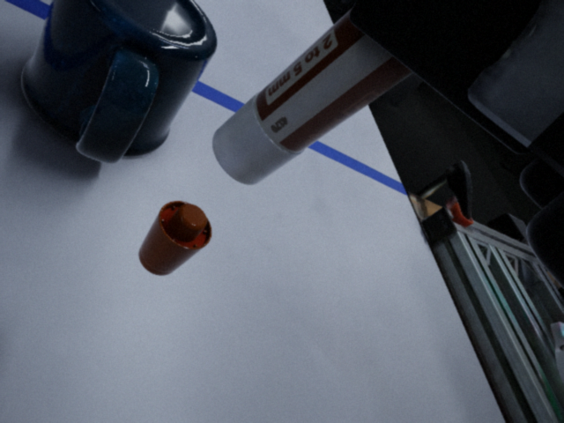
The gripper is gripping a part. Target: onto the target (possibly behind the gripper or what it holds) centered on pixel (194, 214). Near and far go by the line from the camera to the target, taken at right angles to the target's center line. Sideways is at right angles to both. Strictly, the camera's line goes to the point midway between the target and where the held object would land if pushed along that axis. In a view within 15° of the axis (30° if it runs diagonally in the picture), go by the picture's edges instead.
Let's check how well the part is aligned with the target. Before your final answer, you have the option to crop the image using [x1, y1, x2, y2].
[100, 0, 380, 280]
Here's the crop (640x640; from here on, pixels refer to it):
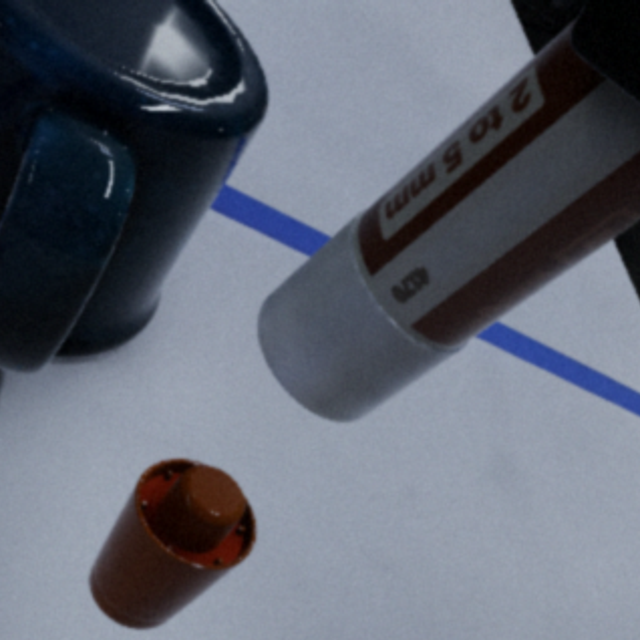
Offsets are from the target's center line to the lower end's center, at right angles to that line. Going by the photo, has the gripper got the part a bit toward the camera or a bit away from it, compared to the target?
A bit toward the camera, 2.8 mm.
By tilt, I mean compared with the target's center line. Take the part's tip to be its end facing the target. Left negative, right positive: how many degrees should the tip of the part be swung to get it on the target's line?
9°
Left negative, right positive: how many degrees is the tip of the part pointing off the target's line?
-9°
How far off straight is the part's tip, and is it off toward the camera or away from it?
4°, away from the camera
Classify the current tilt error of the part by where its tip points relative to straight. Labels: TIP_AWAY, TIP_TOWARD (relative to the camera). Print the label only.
TIP_AWAY
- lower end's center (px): (319, 355)
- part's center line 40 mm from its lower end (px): (589, 139)
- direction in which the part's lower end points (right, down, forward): [-0.68, 0.41, 0.61]
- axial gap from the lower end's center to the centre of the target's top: 30.7 mm
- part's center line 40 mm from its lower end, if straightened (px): (547, 79)
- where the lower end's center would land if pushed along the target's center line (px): (201, 498)
